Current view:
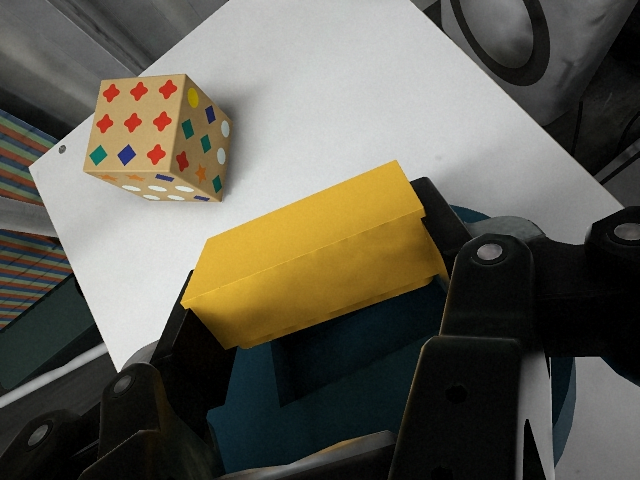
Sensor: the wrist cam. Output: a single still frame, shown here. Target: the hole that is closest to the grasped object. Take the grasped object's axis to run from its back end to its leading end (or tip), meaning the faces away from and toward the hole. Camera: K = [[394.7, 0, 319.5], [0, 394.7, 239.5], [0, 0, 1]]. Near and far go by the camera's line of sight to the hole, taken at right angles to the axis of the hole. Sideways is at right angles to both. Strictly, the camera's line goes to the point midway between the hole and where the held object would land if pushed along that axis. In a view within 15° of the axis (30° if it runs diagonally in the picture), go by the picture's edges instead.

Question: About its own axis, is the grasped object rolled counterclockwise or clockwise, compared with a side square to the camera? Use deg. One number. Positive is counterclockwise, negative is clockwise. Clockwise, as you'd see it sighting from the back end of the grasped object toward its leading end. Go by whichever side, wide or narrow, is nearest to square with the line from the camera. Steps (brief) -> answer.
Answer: Across its leading end, its midline runs from (244, 320) to (423, 254)
Square to the camera, that would run from (244, 336) to (414, 242)
So it's rolled about 15° clockwise
=> -15
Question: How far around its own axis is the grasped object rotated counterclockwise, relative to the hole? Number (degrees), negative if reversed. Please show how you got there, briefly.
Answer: Across its leading end, its midline runs from (244, 320) to (423, 254)
Matched to the hole, that would run from (243, 329) to (419, 247)
So it's rolled about 8° clockwise
=> -8
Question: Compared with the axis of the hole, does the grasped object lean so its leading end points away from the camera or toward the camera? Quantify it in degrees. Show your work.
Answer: If it were straight, the grasped object would be seen about 47° from end-on
It's seen about 54° from end-on
Its back end leans 54 - 47 = 7° away from the camera, so its leading end points toward the camera
=> toward, 7°
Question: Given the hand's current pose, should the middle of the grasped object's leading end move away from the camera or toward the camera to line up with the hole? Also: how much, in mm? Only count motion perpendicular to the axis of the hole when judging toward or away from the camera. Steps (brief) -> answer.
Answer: Leading end at (330, 289), hole at (357, 323)
Gap along the axis ≈ 21.9 mm
Pushed straight in, it lands at (356, 329)
Its miss has a component of 4.9 px toward the camera
Scale that way ≈ 2.32 px/mm
Offset = 4.9 / 2.32 = 2.1 mm
=> away, 2.1 mm
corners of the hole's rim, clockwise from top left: (268, 330), (423, 250), (470, 314), (280, 408)
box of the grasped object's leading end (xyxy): [238, 231, 437, 352]
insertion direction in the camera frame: [0.42, 0.69, 0.59]
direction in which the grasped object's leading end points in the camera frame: [0.41, 0.78, 0.48]
